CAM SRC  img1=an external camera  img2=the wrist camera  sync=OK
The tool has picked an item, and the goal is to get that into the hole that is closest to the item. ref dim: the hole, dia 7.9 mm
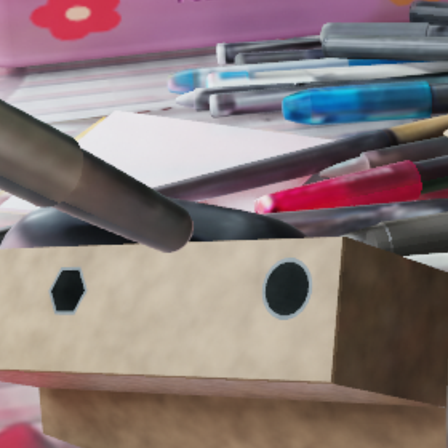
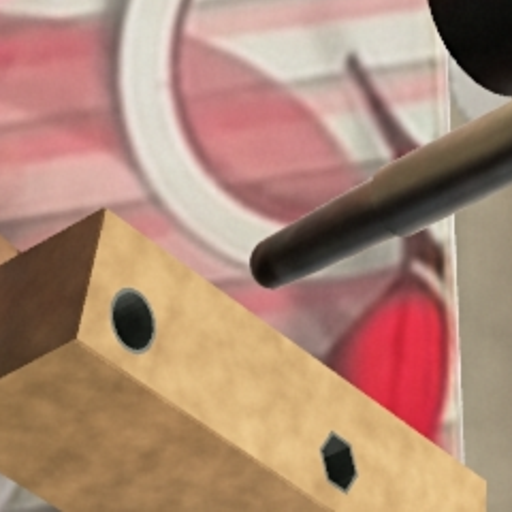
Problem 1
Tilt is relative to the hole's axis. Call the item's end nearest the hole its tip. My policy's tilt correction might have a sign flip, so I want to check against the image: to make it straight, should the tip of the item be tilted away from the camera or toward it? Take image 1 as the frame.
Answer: The tip should be tilted toward the camera.

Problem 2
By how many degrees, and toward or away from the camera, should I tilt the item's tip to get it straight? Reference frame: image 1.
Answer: 2.8 degrees, toward the camera.

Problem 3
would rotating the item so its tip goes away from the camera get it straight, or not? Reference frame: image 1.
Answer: no

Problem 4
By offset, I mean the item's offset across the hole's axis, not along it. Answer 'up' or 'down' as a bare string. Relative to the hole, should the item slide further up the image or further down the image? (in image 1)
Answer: down

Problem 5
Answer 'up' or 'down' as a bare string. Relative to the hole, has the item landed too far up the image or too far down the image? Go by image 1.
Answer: up

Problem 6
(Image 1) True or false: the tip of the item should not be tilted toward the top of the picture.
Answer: False
